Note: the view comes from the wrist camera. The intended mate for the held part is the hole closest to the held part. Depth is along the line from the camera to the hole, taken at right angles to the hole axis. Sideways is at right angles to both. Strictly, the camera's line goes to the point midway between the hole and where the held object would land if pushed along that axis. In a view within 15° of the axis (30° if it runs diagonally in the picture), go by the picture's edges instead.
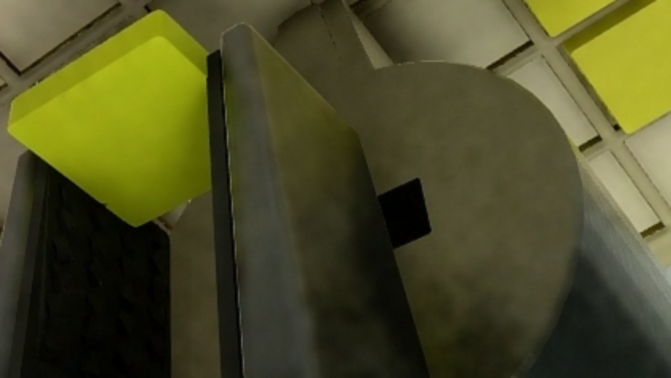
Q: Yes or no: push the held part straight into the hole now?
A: No. Swing the held part's back end 6° right and 7° farther from the camera, pivoting on its leading end. Move the held part 5.9 mm right. Then slide it straight in.
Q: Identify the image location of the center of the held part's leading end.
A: [207, 176]
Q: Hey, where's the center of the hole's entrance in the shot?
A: [328, 246]
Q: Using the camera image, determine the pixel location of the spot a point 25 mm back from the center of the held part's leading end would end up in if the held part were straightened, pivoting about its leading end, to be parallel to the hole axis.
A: [87, 47]
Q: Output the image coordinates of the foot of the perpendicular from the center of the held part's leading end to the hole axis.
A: [236, 142]
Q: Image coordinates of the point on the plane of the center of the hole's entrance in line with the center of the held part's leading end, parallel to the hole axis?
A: [302, 280]
